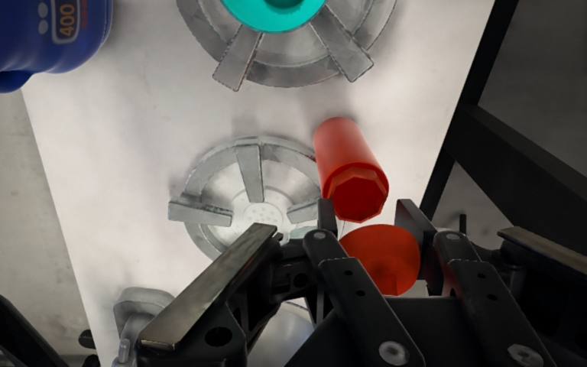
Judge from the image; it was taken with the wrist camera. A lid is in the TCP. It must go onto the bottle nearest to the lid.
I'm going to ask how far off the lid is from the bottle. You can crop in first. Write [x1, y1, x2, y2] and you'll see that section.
[260, 140, 470, 350]
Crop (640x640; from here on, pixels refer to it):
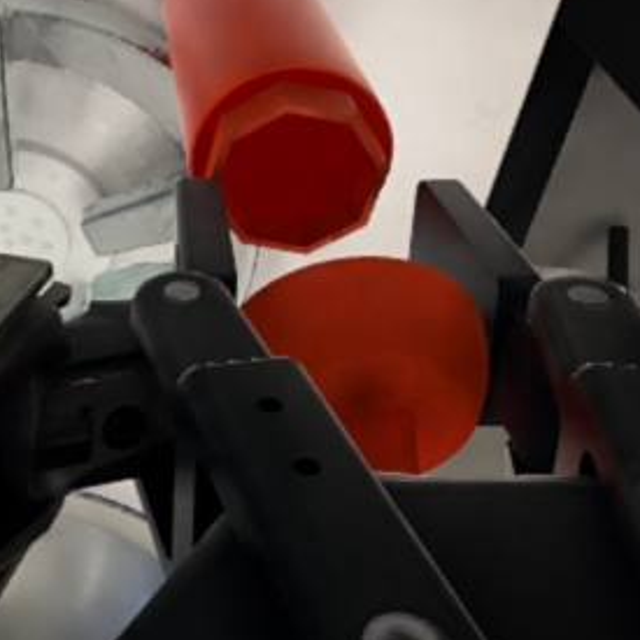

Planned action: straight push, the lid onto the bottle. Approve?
No. Swing the lid's back end 8 degrees towards the camera, pivoting on its leading end. Shift the lid 4.9 mm towards the camera. Then slide it straight on.

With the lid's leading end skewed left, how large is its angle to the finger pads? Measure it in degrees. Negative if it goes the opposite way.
0
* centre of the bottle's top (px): (296, 182)
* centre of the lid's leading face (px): (348, 348)
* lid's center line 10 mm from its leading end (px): (361, 408)
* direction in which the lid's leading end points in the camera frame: [0.01, -0.61, 0.79]
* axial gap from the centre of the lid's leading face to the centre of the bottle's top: 34.6 mm
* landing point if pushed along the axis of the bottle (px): (312, 204)
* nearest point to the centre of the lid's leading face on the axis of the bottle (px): (329, 323)
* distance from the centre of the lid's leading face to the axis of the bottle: 5.2 mm
